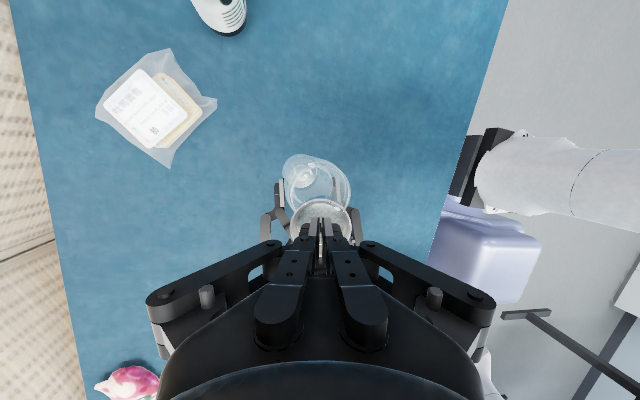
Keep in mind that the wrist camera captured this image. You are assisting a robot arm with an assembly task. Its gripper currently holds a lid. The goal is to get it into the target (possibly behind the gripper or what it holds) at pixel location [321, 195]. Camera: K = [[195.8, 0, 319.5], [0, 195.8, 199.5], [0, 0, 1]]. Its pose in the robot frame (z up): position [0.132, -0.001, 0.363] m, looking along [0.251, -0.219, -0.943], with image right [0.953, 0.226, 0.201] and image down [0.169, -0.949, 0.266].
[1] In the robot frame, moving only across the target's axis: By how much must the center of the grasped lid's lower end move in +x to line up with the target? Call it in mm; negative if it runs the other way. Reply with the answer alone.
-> -1.1

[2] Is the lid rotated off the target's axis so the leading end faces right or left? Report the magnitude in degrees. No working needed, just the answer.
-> Right, 12.1°

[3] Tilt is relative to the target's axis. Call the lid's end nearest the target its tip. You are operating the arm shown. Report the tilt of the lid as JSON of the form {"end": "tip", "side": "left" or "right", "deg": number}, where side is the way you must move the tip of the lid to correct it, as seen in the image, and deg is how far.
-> {"end": "tip", "side": "left", "deg": 12.1}

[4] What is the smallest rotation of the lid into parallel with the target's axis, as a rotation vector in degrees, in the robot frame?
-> [-1, 12, 0]

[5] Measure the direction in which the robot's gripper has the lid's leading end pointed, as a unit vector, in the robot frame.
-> [0.21, 0.02, -0.98]

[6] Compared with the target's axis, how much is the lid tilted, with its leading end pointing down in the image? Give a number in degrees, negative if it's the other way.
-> 1.4

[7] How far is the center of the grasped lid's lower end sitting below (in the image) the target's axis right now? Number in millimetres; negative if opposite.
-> 19.5

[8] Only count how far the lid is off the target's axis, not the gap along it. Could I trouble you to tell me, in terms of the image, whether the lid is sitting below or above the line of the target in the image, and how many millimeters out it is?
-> Below, 19.5 mm

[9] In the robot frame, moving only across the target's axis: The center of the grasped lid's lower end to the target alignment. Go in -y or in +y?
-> +y

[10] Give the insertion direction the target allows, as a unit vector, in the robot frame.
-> [0.00, 0.00, -1.00]

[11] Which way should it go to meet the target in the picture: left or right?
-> Right
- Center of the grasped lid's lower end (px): (320, 219)
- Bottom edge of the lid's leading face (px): (320, 243)
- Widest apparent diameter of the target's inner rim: 55 px
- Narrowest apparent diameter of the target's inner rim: 52 px
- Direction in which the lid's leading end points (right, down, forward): [0.01, -0.25, 0.97]
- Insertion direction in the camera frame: [-0.20, -0.27, 0.94]
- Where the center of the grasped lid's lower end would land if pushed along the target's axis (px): (317, 214)
